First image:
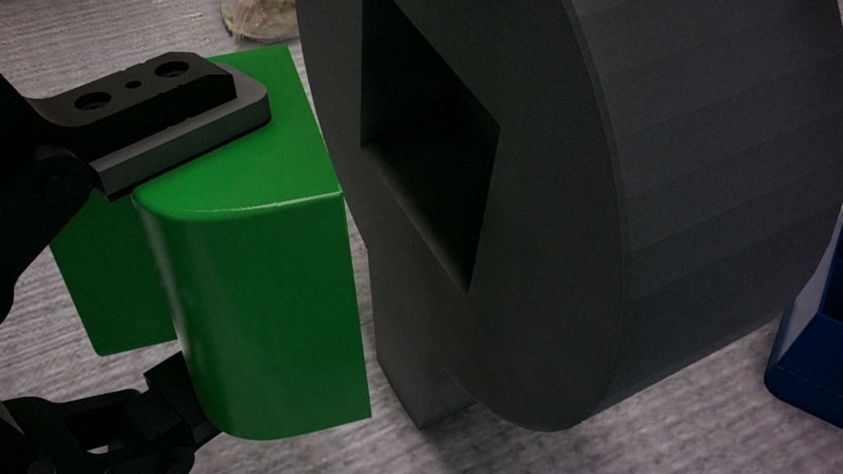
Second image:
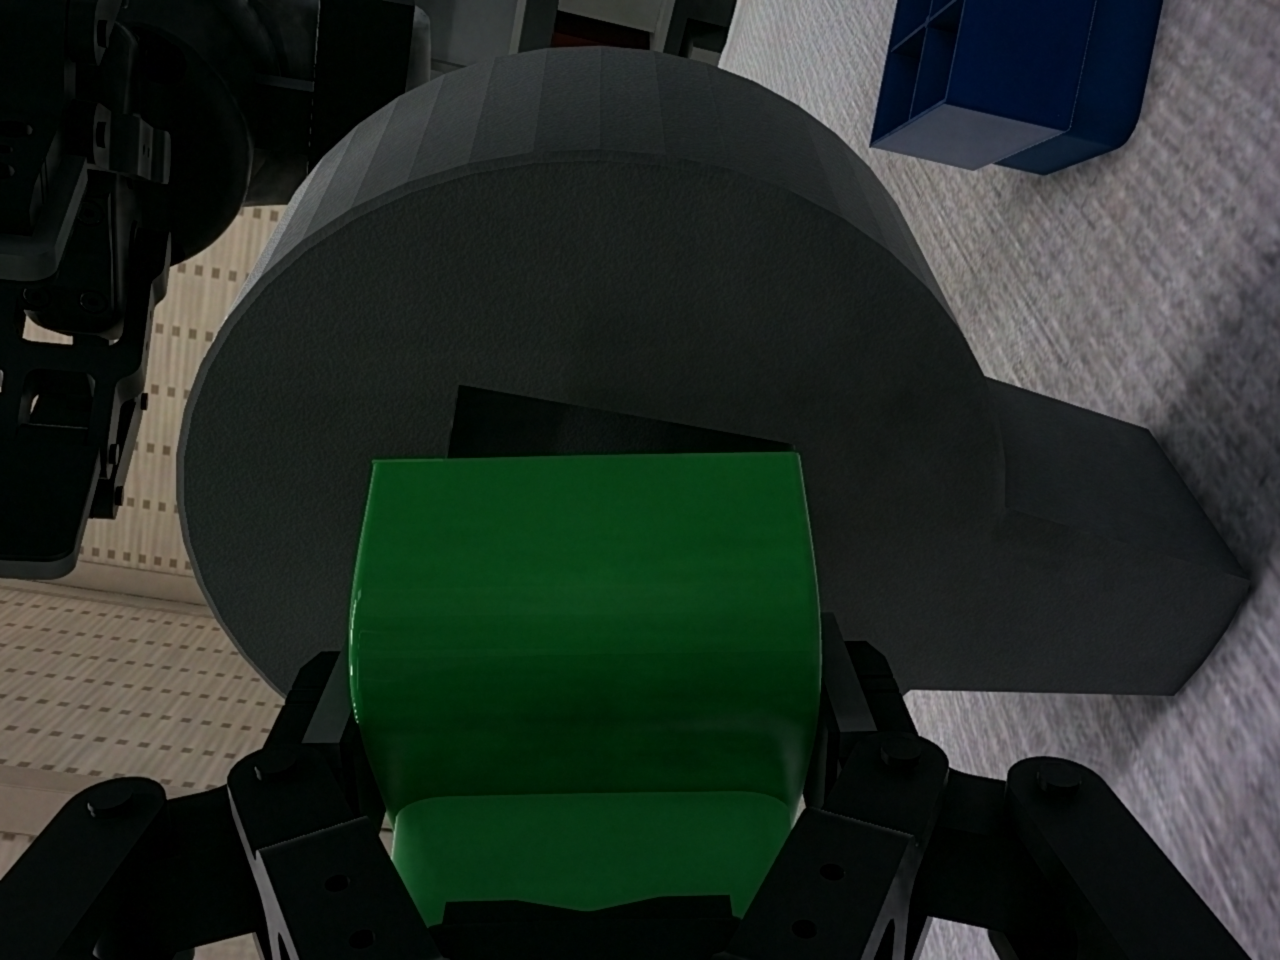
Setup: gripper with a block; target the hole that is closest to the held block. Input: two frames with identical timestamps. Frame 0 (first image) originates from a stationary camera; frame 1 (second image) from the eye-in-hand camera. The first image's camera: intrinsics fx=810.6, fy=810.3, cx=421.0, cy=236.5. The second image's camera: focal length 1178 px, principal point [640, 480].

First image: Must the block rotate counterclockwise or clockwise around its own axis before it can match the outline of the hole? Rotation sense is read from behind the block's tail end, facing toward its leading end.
clockwise
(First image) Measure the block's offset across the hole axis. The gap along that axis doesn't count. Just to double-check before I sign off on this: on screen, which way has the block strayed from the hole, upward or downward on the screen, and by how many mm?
Downward, 12.7 mm
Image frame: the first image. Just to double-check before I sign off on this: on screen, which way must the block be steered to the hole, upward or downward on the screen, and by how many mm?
Upward, 12.7 mm
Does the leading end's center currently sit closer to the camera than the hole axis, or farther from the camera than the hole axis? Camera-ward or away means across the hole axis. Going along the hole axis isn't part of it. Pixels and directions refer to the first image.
closer
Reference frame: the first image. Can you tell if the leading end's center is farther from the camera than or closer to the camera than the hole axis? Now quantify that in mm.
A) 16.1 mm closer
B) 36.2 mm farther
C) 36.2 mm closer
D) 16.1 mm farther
A
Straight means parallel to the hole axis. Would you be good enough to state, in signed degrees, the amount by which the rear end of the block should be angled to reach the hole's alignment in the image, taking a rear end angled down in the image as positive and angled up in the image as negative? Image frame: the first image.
+8°
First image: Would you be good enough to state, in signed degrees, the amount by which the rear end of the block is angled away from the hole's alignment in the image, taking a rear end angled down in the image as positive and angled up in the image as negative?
-8°
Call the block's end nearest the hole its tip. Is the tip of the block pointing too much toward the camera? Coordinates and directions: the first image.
Yes
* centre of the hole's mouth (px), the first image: [416, 140]
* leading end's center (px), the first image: [328, 226]
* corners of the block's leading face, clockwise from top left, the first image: [285, 40], [343, 191], [372, 420], [318, 248]
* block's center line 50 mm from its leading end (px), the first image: [102, 274]
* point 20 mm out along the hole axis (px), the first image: [347, 163]
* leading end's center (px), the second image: [592, 583]
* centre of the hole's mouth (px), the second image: [595, 547]
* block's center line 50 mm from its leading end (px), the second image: [590, 874]
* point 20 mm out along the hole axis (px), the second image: [594, 614]
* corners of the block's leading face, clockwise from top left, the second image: [369, 458], [801, 451], [766, 680], [427, 687]
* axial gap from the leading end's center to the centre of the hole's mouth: 34.7 mm
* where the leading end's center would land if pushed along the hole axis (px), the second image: [593, 463]
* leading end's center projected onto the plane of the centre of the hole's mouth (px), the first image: [457, 178]
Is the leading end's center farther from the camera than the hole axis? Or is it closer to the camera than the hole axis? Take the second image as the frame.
closer
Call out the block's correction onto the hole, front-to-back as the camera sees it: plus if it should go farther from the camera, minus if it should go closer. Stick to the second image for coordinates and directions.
+20.5 mm
